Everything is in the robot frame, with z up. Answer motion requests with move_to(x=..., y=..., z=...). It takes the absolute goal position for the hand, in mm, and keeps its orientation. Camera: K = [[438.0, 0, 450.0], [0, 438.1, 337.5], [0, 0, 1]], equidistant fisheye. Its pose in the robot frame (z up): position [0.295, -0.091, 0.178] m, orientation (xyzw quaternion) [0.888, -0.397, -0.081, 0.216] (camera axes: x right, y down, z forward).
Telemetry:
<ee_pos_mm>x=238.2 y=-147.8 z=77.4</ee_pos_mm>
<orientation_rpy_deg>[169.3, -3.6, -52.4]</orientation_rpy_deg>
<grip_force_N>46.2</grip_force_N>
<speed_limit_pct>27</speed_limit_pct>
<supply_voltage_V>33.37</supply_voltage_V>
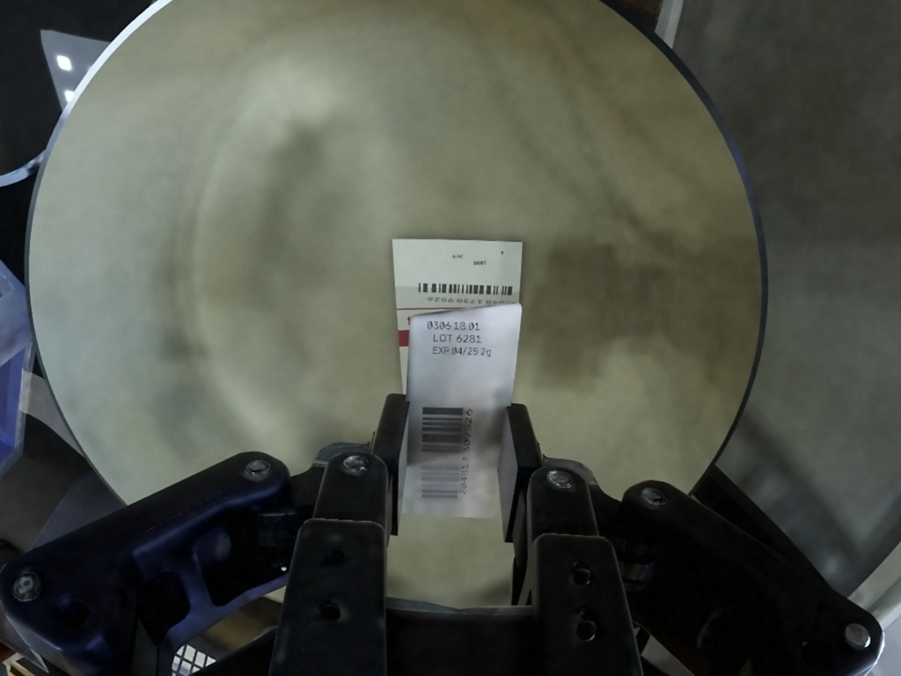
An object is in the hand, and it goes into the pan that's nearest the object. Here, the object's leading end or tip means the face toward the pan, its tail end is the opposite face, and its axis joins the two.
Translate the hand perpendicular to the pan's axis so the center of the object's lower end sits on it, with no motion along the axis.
move_to(x=216.0, y=-129.4, z=77.4)
